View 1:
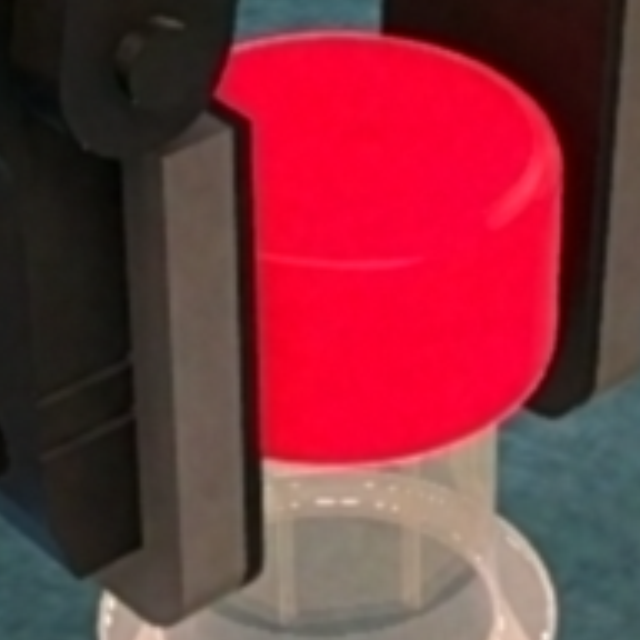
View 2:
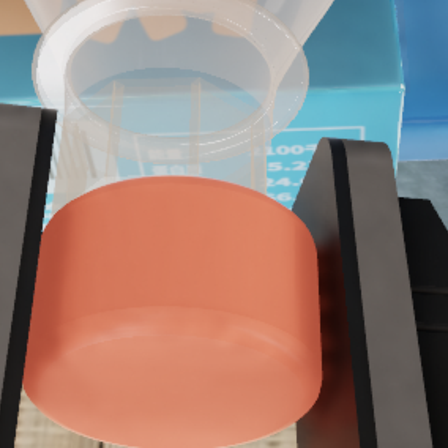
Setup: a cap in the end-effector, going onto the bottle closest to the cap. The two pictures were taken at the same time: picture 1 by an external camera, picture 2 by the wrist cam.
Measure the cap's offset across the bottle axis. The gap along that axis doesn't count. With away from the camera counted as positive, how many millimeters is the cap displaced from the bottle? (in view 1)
1.4 mm
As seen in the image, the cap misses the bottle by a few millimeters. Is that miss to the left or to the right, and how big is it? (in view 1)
To the right, 1.2 mm
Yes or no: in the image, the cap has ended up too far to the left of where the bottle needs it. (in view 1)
No
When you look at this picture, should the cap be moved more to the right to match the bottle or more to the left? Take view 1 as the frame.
left
